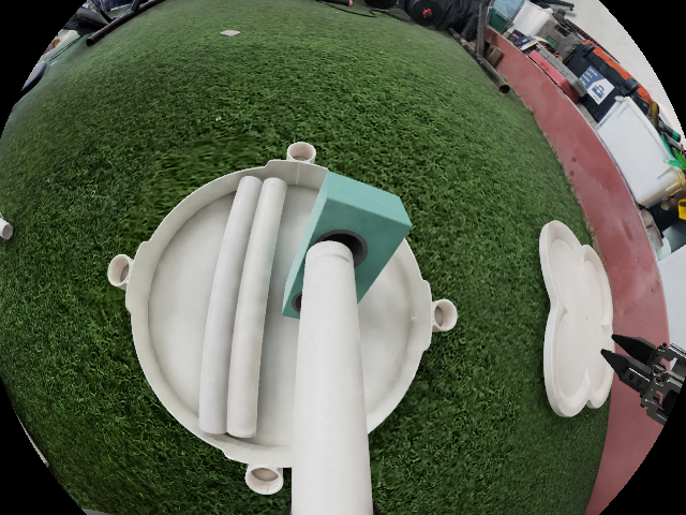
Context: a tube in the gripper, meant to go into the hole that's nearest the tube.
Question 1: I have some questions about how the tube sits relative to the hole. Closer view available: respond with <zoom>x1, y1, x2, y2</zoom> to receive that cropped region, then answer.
<zoom>190, 170, 420, 400</zoom>
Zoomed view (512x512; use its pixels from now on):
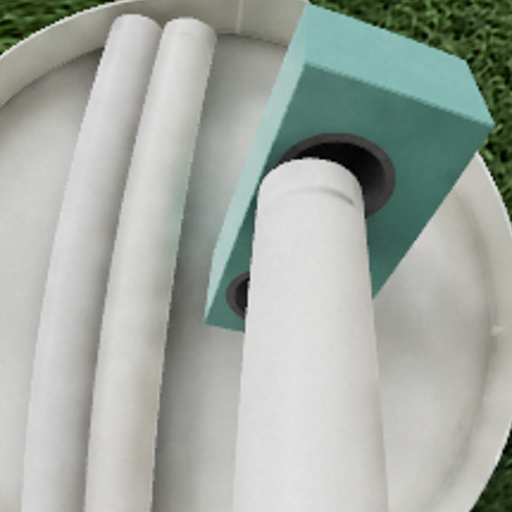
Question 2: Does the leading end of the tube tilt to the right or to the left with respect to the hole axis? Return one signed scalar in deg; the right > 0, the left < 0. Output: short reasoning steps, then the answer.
Leading end at [310, 198]
50 mm back along its center line: [310, 349]
If it were straight, that would be at [312, 349]
The difference has a component of 2.3 px to the left
At about 4.46 px/mm, that's 2.3 / 4.46 = 0.5 mm
Its back end leans asin(0.5 / 50) = 1° that way, so its leading end points to the right
Answer: 1
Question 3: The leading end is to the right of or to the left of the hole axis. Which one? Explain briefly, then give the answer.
Leading end at [310, 198], hole at [334, 182]
Gap along the axis ≈ 7.0 mm
Pushed straight in, it lands at [310, 182]
Its miss has a component of 24.3 px to the left
Scale that way ≈ 3.4 px/mm
Offset = 24.3 / 3.4 = 7.1 mm
Answer: left
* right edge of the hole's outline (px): [385, 181]
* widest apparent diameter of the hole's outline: 102 px
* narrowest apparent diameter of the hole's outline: 77 px
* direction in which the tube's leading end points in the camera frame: [-0.03, -0.67, 0.74]
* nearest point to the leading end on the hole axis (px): [335, 198]
